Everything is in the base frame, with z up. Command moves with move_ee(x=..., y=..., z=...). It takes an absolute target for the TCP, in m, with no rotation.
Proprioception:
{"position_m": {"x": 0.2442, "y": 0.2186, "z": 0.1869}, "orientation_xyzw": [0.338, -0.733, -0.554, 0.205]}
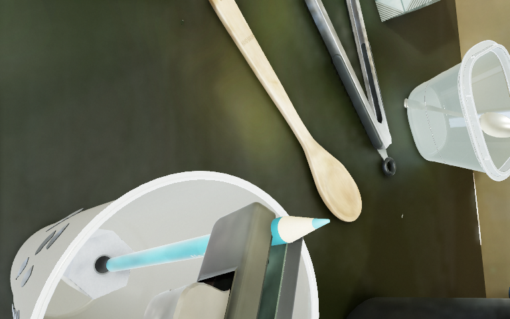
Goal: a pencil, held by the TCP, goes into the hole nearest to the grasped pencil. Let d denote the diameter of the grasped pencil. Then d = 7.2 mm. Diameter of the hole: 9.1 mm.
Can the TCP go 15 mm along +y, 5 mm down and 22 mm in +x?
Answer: move_ee(x=0.2662, y=0.2336, z=0.1819)
